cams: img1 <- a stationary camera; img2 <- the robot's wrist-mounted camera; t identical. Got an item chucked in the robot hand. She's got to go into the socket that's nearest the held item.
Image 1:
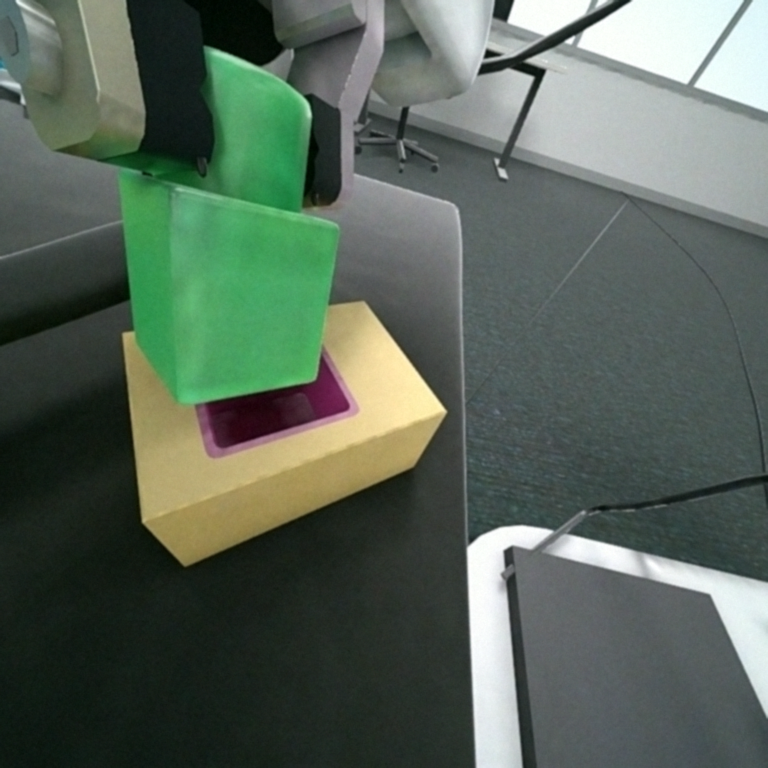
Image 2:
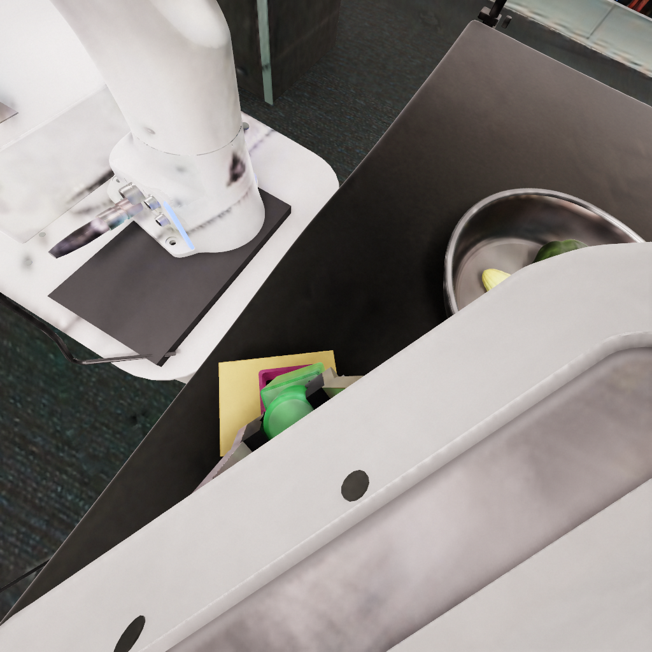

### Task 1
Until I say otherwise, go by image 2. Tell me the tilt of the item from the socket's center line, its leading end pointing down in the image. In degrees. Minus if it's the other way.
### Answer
-19

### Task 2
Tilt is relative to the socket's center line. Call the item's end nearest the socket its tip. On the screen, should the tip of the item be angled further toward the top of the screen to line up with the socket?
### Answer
No

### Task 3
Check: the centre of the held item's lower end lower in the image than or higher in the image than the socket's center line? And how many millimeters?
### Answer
1 mm higher

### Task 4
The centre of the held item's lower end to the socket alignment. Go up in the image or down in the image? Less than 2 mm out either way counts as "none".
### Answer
none

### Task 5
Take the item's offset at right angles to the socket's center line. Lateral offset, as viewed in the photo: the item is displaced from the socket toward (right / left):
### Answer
Right

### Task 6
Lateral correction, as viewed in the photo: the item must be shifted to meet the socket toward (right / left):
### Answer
Left

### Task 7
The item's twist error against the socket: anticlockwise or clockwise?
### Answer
The twist error is anticlockwise.

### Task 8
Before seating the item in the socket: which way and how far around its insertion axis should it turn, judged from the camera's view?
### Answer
clockwise 11°

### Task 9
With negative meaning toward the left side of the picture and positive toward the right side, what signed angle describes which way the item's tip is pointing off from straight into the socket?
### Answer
+9°

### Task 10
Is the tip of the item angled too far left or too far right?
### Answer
Too far right

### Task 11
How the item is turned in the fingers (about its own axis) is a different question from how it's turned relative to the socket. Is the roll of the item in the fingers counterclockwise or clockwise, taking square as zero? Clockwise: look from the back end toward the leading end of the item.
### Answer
clockwise

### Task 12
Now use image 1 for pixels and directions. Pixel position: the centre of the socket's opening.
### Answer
(270, 378)

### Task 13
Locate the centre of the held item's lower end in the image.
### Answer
(229, 363)

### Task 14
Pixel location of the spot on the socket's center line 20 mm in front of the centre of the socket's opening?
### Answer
(267, 322)

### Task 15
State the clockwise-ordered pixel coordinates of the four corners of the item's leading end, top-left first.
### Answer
(133, 343), (259, 335), (319, 382), (178, 410)

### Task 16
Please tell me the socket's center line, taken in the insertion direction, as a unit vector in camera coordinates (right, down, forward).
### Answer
[-0.22, 0.65, 0.73]

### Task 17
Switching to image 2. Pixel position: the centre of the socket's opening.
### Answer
(290, 396)

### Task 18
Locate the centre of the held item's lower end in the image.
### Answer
(306, 393)

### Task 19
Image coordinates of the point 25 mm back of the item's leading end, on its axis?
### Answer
(301, 404)

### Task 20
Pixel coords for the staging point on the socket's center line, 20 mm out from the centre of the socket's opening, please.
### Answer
(291, 393)

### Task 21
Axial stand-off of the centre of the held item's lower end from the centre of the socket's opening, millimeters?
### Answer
9 mm

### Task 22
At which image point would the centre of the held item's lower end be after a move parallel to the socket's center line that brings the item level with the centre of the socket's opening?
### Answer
(305, 394)

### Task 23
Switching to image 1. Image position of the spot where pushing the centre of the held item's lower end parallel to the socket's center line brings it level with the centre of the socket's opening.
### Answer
(233, 387)
